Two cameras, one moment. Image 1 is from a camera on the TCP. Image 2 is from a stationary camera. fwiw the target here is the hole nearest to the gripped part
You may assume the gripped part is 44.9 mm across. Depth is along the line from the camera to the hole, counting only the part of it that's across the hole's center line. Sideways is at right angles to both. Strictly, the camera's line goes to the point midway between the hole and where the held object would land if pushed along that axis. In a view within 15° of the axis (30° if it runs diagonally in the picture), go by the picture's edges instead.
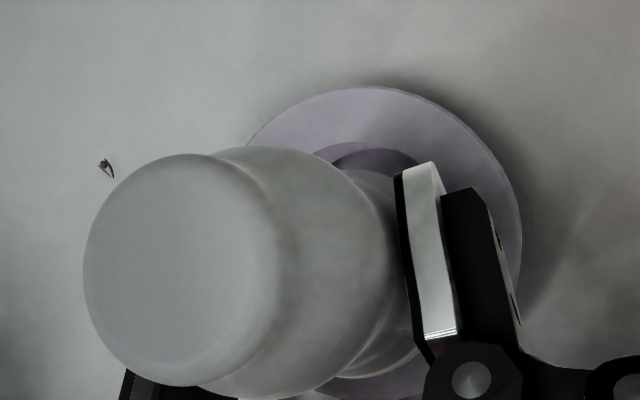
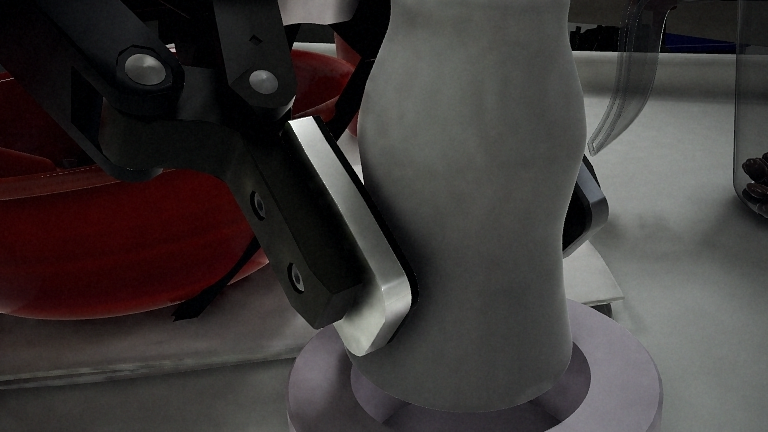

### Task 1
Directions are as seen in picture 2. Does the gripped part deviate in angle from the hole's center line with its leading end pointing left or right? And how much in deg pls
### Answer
left, 5°
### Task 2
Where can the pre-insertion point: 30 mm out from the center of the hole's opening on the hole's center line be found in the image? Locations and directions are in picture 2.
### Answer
(463, 225)
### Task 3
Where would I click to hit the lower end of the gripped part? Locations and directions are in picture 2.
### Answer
(456, 334)
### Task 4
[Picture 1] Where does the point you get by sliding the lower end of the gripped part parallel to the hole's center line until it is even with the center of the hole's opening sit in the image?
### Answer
(354, 269)
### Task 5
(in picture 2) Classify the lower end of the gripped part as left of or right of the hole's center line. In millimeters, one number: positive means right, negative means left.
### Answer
-2.2
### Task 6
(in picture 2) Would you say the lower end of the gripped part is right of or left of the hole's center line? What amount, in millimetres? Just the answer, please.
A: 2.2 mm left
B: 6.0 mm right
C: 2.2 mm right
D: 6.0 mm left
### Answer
A
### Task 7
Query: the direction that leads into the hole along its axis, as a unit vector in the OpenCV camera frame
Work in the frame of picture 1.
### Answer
[0.31, -0.01, 0.95]
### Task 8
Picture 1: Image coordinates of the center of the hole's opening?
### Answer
(355, 243)
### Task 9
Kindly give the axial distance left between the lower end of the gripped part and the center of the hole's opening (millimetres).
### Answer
4.1 mm
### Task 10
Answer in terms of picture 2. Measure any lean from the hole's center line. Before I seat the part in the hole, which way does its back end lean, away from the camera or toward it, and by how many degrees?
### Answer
Toward the camera, by 5 degrees.
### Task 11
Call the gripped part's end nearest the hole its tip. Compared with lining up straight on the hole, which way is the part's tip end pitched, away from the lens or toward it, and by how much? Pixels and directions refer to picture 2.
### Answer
Away from the lens, 5°
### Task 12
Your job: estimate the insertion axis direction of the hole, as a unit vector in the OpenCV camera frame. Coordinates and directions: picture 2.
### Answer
[0.07, 0.92, 0.38]
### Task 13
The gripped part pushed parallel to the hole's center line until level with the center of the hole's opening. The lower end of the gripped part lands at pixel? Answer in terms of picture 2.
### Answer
(456, 352)
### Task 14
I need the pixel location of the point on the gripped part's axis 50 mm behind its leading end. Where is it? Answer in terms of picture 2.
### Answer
(472, 93)
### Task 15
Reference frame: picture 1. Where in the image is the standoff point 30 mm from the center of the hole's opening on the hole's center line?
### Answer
(312, 256)
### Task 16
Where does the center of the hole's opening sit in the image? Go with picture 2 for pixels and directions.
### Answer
(468, 367)
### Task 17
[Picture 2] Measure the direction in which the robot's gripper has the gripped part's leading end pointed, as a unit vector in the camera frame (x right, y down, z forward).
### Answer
[-0.01, 0.88, 0.47]
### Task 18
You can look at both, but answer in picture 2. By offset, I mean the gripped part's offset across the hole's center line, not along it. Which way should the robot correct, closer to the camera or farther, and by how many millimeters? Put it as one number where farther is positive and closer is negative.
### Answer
-5.5 mm
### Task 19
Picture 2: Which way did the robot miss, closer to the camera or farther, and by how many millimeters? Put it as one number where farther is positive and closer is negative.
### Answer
+5.5 mm
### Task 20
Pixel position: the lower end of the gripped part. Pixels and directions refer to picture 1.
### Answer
(349, 271)
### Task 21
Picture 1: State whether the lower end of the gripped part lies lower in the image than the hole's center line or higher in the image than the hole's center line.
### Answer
lower
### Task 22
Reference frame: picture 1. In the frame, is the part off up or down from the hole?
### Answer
down
